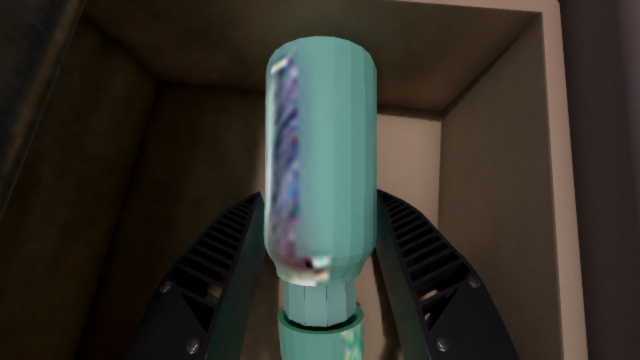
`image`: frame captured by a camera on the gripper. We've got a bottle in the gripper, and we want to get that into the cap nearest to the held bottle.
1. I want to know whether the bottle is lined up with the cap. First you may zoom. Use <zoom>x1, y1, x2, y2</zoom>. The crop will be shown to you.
<zoom>130, 40, 450, 360</zoom>
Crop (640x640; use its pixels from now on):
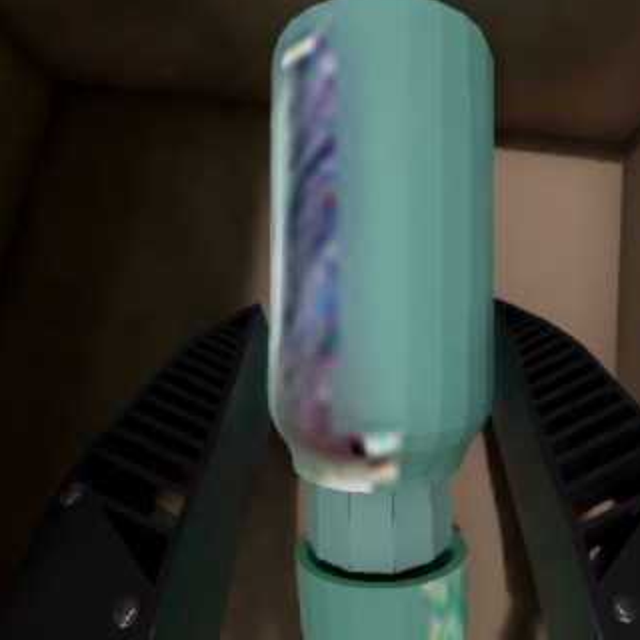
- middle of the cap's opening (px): [380, 543]
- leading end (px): [380, 529]
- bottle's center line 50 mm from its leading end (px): [375, 318]
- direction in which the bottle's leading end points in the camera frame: [0.02, 1.00, -0.05]
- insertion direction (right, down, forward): [0.01, 0.99, -0.16]
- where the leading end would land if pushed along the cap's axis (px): [380, 543]
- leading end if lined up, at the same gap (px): [380, 529]
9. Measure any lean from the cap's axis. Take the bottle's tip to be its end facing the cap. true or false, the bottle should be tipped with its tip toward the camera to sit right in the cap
true
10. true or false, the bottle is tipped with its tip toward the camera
false
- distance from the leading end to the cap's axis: 0 mm
